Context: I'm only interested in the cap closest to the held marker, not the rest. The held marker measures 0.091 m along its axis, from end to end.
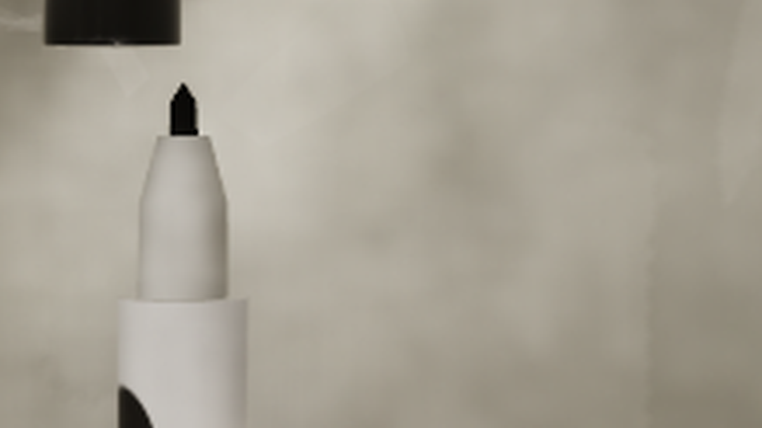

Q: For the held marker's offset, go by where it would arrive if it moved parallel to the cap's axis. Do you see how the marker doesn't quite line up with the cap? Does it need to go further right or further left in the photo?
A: It needs to go further left.

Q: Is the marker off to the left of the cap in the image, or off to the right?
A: It's off to the right.
